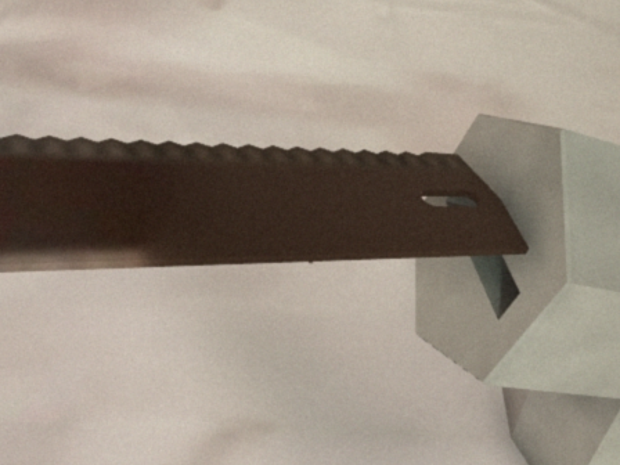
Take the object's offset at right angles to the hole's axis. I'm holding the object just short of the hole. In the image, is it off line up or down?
up
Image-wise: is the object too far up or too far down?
Too far up
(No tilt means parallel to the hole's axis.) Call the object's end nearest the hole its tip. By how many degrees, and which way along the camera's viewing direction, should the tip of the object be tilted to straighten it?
5° toward the camera
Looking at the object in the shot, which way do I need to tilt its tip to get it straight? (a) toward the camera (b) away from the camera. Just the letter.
a
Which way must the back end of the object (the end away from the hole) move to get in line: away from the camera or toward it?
Away from the camera
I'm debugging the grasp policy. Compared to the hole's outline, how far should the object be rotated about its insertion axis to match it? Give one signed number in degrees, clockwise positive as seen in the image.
3°
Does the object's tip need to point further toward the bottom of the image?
Yes
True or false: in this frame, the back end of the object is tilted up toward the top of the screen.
False
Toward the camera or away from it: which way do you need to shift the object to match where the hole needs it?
Away
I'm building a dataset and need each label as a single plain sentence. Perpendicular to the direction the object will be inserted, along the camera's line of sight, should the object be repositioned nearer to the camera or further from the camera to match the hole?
It should be repositioned further from the camera.
